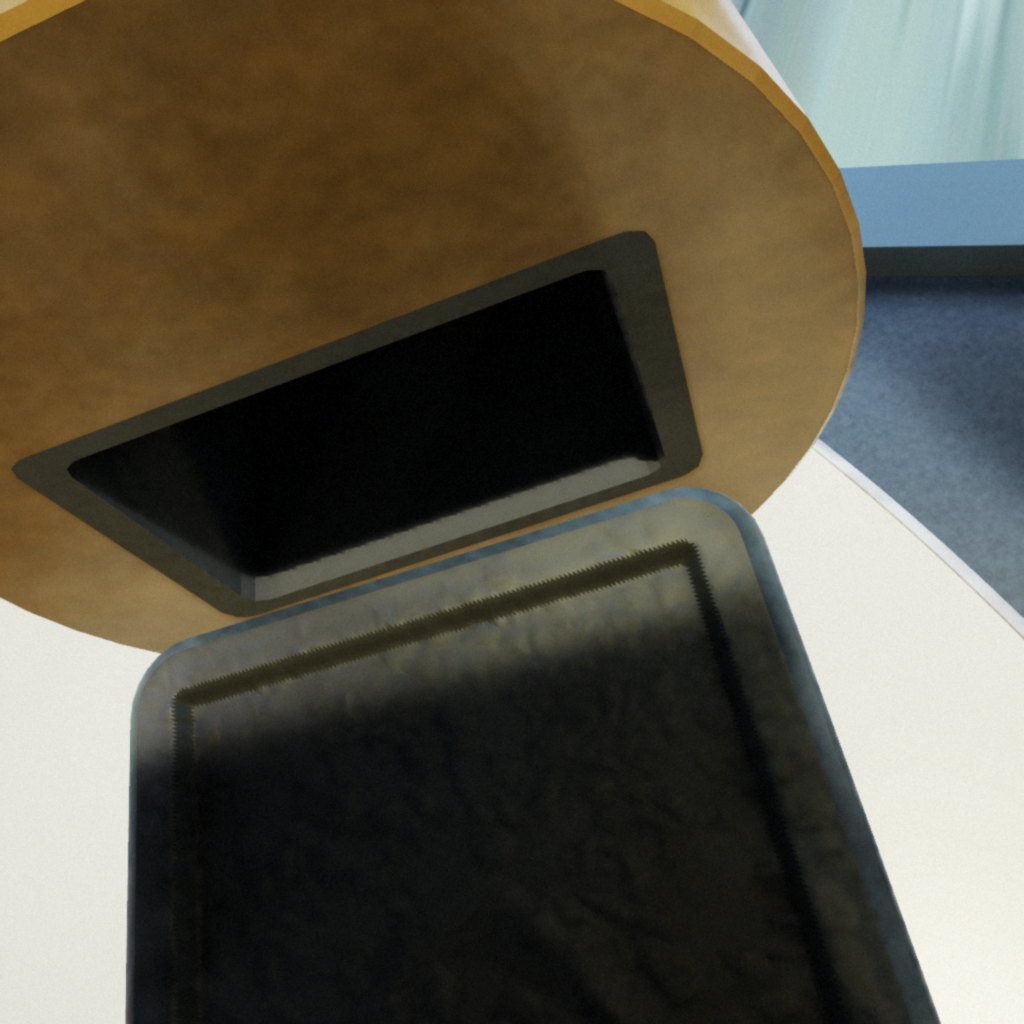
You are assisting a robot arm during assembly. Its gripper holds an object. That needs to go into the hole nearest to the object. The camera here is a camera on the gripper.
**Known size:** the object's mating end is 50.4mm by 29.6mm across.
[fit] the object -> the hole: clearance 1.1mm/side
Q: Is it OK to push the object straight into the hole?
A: No. Swing the object's back end 7° towards the camera, pivoting on its leading end. Move the object 6 mm left. Then slide it straight in.
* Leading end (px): [473, 611]
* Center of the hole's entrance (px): [393, 467]
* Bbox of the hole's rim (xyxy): [58, 260, 668, 605]
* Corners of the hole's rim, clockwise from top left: [58, 467], [607, 260], [668, 468], [253, 605]
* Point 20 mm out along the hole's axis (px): [414, 646]
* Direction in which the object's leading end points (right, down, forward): [-0.19, -0.87, 0.45]
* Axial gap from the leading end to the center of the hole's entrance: 18 mm
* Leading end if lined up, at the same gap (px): [411, 621]
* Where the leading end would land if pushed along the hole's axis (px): [449, 459]
